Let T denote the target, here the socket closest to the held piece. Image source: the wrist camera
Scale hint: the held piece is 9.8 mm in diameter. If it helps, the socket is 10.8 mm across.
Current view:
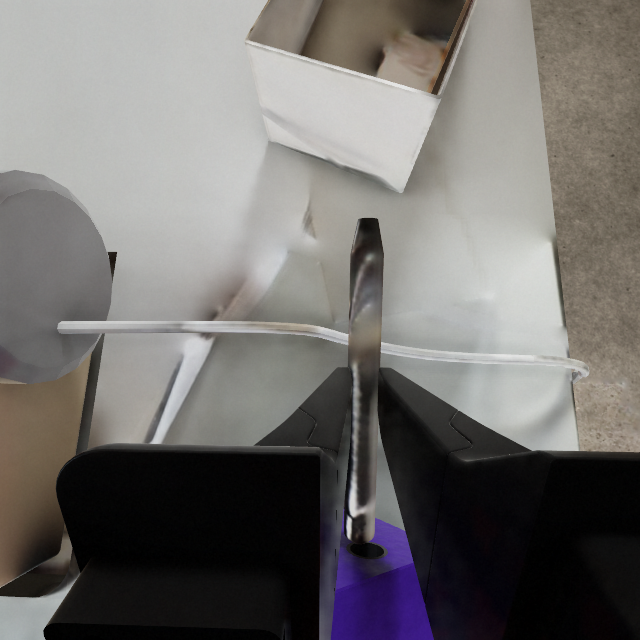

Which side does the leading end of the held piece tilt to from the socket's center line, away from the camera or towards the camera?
Away

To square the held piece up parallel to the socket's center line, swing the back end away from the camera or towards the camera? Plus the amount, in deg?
Away, 17 deg

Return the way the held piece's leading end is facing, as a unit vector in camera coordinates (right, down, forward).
[-0.02, 0.99, 0.10]

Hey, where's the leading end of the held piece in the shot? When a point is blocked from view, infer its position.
[358, 537]

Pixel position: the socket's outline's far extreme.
[366, 542]

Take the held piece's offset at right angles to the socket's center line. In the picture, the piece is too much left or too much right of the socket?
Too much left

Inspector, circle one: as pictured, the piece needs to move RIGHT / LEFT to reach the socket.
Right

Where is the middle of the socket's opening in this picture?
[366, 549]

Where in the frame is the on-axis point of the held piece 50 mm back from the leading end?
[363, 387]

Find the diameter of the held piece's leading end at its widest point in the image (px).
28 px

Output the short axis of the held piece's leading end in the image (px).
19 px

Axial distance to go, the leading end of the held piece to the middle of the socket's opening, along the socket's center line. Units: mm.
3.0 mm

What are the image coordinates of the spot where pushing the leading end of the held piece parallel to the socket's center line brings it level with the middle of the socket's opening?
[358, 547]

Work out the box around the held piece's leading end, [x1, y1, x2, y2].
[345, 528, 372, 547]
